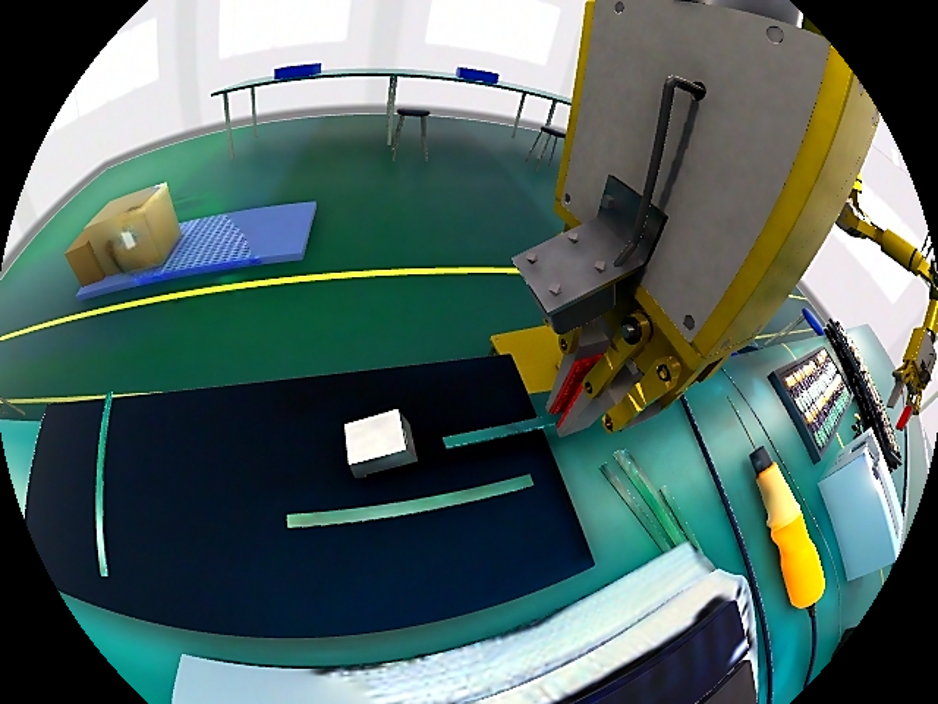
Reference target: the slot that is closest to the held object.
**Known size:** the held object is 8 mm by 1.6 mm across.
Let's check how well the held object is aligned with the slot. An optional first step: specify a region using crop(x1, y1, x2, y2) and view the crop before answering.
crop(360, 370, 510, 520)
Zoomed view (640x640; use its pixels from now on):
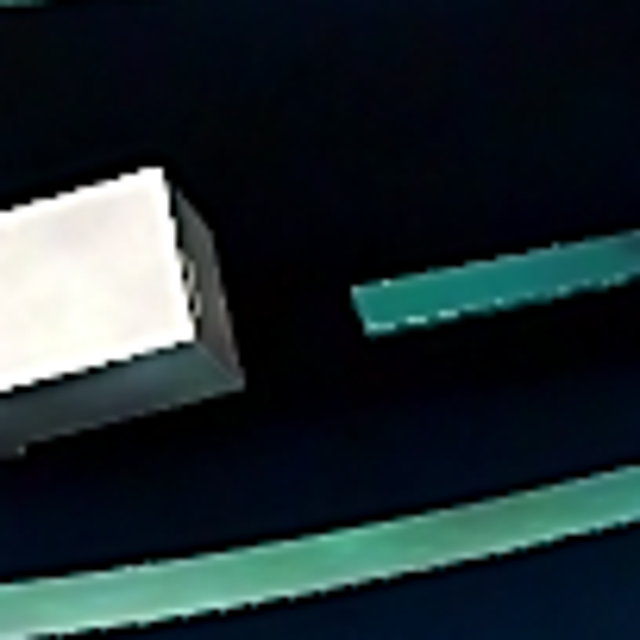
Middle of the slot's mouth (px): (192, 285)
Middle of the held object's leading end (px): (359, 312)
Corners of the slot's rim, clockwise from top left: (183, 250), (189, 257), (201, 319), (195, 313)
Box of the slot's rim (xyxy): [183, 250, 201, 319]
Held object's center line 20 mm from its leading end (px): (503, 283)
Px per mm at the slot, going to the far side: 1.7
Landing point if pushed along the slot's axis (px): (221, 351)
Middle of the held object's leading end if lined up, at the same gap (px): (332, 244)

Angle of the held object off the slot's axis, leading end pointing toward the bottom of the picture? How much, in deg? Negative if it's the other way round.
-6

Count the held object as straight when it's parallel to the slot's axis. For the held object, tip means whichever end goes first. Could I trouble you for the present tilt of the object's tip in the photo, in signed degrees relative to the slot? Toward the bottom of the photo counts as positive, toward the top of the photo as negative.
-6°

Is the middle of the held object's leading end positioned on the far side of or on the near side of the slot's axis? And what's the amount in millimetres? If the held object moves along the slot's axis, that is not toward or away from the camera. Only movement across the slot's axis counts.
Unclear from this view: probably between 3.0 mm to the far side and 19.0 mm to the far side. A closer look or another angle would help.

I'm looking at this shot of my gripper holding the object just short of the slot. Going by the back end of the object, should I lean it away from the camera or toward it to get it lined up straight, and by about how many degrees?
Toward the camera, 20°

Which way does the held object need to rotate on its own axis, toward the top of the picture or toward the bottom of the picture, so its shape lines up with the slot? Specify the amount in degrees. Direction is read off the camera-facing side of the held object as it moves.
Can't tell exactly from this view: somewhere between 10° up and 38° down. A closer look or another angle would help.
